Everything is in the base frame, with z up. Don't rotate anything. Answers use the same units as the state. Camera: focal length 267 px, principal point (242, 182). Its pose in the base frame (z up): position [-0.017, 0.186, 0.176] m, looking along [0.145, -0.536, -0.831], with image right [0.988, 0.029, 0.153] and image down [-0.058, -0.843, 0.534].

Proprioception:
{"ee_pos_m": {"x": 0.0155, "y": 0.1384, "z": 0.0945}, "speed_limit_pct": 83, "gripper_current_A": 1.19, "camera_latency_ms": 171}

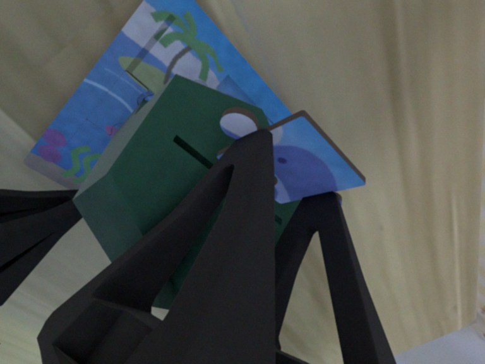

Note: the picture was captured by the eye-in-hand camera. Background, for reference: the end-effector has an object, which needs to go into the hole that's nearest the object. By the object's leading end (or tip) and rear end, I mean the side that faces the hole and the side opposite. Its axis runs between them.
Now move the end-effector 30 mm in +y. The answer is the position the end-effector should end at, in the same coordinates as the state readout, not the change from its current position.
{"x": 0.0155, "y": 0.1684, "z": 0.0945}
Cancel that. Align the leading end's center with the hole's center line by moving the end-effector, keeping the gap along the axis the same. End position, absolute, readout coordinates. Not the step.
{"x": 0.0131, "y": 0.1388, "z": 0.0966}
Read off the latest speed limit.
83%
